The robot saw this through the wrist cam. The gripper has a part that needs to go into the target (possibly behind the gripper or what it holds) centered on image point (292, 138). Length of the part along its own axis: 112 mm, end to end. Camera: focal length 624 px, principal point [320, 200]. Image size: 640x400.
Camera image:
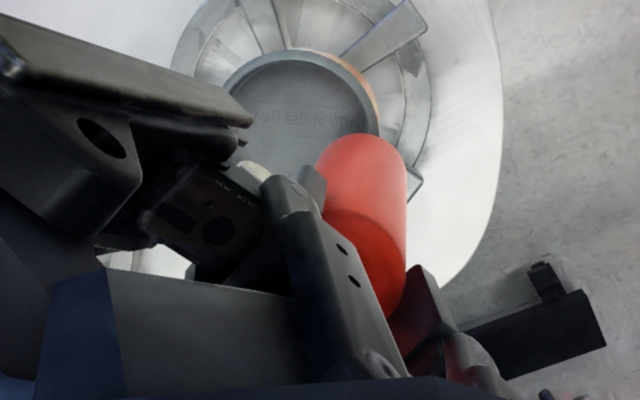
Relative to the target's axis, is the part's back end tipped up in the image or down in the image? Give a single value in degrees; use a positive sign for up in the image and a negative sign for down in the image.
-4
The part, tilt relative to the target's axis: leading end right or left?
right
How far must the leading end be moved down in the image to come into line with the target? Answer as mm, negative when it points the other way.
-13.0
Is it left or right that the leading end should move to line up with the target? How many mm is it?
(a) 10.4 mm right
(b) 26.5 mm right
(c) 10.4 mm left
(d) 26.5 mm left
d
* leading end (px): [360, 177]
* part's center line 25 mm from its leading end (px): [355, 198]
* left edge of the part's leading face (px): [315, 175]
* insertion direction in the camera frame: [0.09, -0.26, 0.96]
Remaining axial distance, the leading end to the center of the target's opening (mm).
Unclear when looking along the axis: roughly 0 to 23 mm. A side view would settle it.
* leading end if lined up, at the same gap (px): [290, 141]
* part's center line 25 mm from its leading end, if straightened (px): [358, 193]
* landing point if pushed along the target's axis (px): [361, 173]
